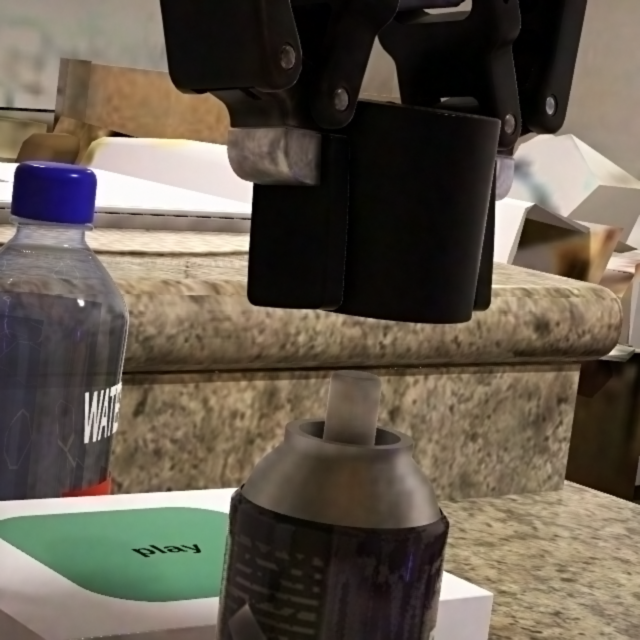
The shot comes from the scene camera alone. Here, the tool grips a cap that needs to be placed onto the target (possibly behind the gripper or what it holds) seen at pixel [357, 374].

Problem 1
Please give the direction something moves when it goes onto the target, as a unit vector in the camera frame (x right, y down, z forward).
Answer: [-0.12, 0.98, 0.14]

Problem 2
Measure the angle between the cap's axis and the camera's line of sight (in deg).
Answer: 83

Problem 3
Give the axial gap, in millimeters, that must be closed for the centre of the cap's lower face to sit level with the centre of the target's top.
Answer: 16.2 mm

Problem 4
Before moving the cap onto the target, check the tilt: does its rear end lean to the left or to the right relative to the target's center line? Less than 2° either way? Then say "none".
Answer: none

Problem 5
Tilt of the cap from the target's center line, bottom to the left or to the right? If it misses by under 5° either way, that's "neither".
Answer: neither

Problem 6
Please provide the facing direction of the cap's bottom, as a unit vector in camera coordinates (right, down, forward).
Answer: [-0.14, 0.98, 0.13]

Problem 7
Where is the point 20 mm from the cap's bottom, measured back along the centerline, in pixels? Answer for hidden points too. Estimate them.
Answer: (373, 217)

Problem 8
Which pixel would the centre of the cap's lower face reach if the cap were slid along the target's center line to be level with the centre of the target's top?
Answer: (352, 371)

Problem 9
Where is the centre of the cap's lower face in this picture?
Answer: (361, 303)

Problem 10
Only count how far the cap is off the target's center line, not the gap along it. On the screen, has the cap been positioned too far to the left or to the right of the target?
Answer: It has been positioned too far to the left.

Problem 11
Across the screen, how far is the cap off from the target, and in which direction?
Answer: 1.1 mm to the left

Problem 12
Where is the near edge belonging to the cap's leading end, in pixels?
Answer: (359, 317)

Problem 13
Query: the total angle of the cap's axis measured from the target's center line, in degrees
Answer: 1
